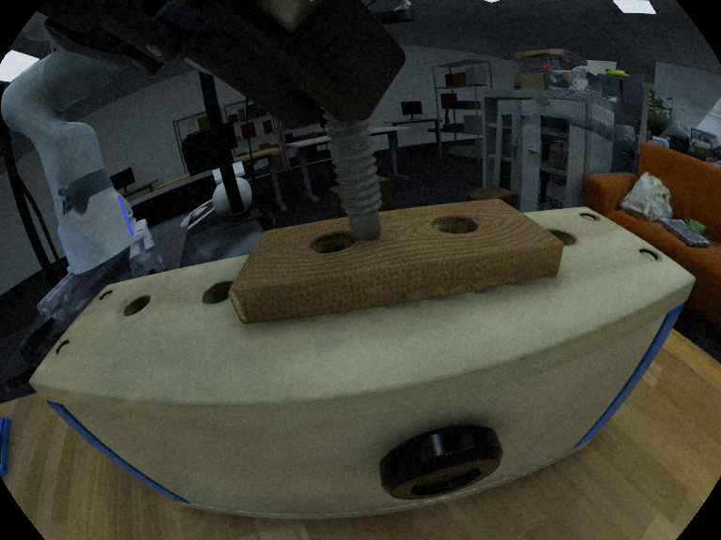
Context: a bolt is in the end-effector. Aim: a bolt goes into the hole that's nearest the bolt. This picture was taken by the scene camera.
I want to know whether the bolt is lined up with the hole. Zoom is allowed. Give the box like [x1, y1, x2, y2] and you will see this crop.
[270, 90, 470, 290]
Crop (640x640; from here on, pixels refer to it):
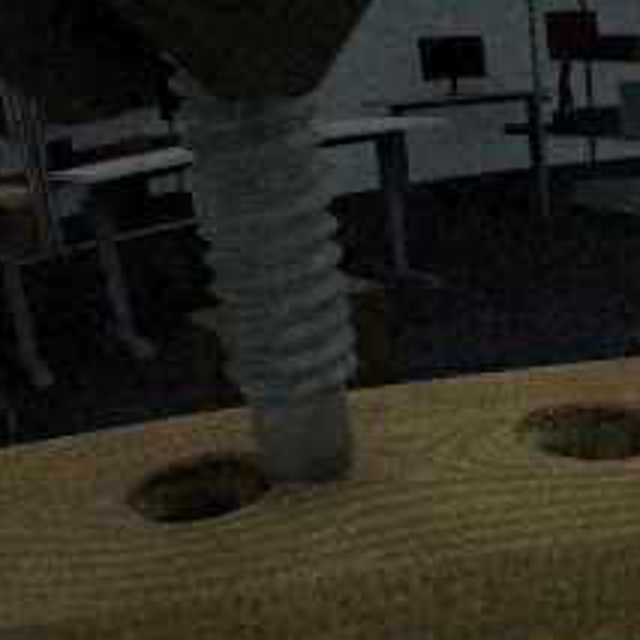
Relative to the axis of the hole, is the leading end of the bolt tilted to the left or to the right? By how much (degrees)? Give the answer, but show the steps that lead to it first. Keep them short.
Leading end at [308, 463]
30 mm back along its center line: [249, 124]
If it were straight, that would be at [259, 122]
The difference has a component of 11.4 px to the left
At about 12.82 px/mm, that's 11.4 / 12.82 = 0.9 mm
Its back end leans asin(0.9 / 30) = 2° that way, so its leading end points to the right
Final answer: 2° right
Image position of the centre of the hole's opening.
[200, 485]
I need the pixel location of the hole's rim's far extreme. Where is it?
[199, 457]
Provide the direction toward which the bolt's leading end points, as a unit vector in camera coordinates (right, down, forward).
[0.16, 0.83, 0.54]
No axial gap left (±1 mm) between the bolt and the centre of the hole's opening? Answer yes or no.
yes
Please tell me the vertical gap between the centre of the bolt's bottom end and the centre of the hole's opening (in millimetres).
0.4
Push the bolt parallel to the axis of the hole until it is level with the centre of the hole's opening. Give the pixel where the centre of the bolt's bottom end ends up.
[309, 467]
